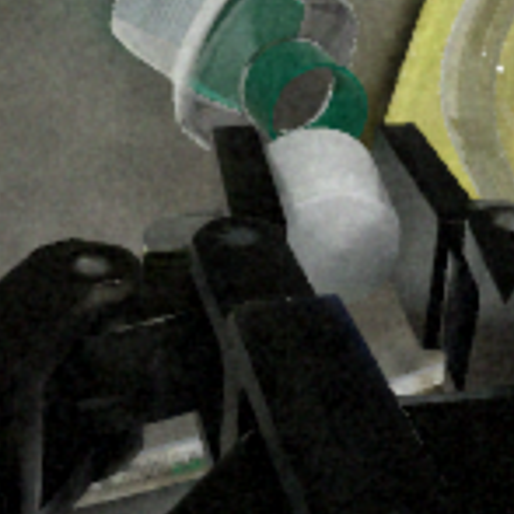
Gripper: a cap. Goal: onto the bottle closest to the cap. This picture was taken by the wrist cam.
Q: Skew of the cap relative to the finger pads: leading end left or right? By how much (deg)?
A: 0°
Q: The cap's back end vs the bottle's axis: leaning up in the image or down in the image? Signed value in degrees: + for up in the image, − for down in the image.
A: -11
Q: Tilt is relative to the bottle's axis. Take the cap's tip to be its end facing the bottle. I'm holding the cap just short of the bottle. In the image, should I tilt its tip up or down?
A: Down
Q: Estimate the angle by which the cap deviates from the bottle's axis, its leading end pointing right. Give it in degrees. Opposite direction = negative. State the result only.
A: 8
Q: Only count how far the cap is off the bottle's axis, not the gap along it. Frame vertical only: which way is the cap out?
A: Toward the bottom
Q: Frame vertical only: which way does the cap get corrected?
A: Toward the top
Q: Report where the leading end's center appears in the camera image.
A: [309, 186]
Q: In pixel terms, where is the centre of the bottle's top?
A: [318, 114]
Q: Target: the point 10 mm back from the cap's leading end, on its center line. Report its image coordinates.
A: [321, 221]
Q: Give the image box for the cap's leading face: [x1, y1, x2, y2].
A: [241, 127, 375, 241]
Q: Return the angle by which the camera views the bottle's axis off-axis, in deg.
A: 28
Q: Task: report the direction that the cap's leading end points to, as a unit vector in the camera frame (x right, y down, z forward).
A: [-0.06, -0.47, 0.88]
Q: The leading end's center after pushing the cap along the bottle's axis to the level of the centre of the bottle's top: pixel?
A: [267, 138]
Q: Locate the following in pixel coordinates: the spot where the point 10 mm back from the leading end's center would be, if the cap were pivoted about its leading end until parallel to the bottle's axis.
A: [330, 210]
